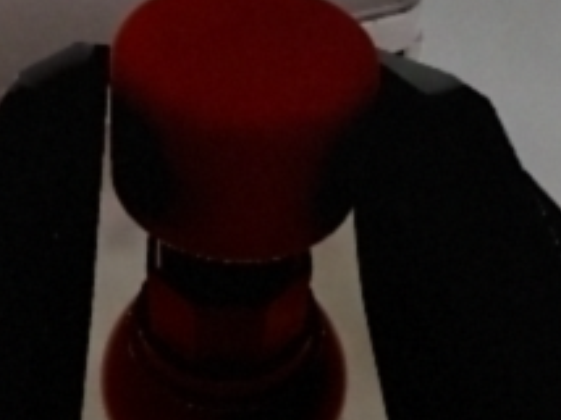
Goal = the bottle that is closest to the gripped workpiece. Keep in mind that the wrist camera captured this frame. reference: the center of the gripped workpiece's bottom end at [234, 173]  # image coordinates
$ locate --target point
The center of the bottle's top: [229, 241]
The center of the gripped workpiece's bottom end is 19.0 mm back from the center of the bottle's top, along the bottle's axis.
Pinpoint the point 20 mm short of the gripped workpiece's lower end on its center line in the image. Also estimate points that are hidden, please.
[248, 36]

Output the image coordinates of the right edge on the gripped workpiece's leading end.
[355, 180]

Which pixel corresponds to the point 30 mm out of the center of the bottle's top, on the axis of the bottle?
[234, 75]

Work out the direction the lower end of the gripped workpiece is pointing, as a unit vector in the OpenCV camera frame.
[-0.04, 0.84, 0.54]

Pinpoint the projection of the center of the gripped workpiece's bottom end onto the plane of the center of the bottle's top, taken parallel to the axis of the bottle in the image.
[230, 270]

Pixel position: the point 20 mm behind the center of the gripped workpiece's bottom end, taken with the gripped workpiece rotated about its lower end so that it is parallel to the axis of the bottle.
[238, 40]

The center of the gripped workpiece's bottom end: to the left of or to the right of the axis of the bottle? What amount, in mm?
right, 0.3 mm

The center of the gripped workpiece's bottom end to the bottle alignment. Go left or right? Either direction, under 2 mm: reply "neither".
neither

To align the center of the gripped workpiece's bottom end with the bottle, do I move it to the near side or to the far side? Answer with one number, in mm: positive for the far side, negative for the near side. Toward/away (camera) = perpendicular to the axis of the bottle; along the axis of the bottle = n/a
+5.5

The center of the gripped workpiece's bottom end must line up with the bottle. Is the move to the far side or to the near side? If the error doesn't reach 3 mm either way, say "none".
far side

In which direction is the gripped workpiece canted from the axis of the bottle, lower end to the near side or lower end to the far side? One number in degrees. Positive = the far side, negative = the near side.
-2

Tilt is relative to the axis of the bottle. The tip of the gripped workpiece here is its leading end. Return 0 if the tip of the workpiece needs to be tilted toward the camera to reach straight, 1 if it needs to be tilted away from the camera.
1

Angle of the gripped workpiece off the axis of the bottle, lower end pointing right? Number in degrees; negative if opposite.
-3

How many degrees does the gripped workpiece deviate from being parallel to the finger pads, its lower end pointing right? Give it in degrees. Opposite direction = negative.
0
